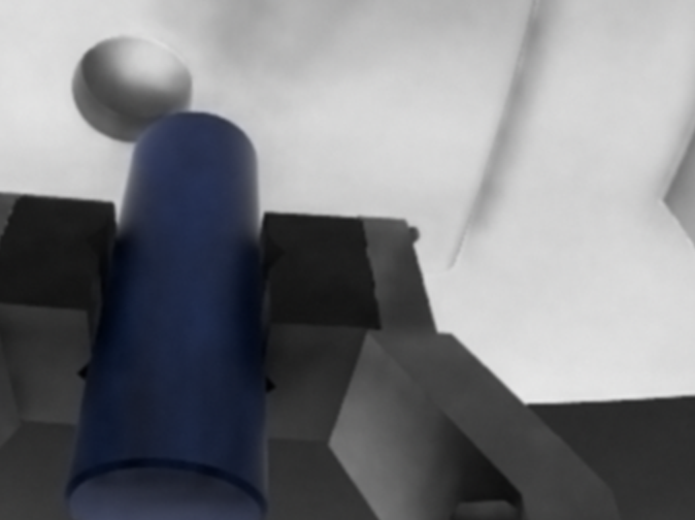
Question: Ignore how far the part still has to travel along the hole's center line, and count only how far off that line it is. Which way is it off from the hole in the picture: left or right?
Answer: Right
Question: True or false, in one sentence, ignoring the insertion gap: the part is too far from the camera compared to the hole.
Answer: True, it is too far from the camera.
